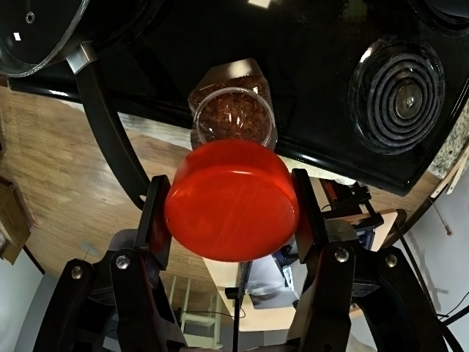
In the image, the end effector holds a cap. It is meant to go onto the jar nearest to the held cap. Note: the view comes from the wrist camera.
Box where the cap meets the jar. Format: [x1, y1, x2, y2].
[140, 30, 380, 270]
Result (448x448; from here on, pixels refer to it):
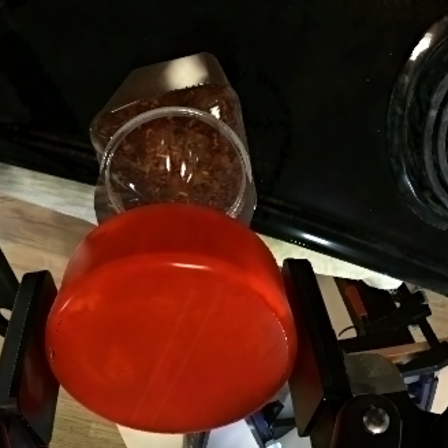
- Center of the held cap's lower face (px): [172, 303]
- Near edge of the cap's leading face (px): [178, 201]
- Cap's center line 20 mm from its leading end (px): [169, 362]
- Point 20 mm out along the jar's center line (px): [170, 243]
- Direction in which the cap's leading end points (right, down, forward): [0.02, -0.57, 0.82]
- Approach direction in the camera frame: [0.03, -0.60, 0.80]
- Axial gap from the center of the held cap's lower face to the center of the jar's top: 34.8 mm
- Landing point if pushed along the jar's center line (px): [175, 231]

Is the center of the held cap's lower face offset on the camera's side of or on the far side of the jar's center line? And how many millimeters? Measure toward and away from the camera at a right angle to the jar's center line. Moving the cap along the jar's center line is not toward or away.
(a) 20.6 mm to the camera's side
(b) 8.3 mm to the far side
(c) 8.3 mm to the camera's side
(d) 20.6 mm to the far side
b

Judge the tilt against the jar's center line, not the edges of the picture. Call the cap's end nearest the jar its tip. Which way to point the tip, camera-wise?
Toward the camera.

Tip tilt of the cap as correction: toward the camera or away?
As correction, the tip should be tilted 2.4° toward the camera.
